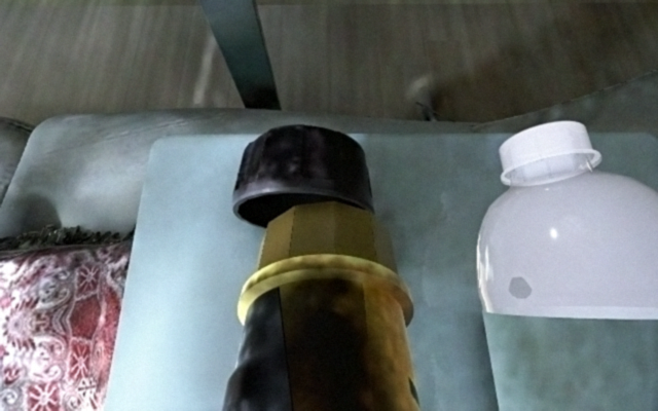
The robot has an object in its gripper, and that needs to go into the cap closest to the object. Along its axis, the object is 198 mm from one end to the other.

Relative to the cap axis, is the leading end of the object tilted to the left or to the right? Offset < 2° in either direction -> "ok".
ok
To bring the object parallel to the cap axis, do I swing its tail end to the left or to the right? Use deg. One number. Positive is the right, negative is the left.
1
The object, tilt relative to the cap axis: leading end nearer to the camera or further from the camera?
Further
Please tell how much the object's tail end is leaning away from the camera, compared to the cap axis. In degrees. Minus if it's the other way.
-28
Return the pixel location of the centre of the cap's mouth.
(304, 217)
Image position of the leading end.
(326, 249)
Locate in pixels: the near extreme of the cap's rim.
(302, 192)
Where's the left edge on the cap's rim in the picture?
(239, 215)
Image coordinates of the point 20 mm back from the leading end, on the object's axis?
(325, 300)
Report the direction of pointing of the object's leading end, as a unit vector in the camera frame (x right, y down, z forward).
[0.00, -0.67, 0.74]
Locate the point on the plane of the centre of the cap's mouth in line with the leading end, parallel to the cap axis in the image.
(327, 217)
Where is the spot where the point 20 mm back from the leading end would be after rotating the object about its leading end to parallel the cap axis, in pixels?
(325, 308)
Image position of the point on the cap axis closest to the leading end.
(302, 248)
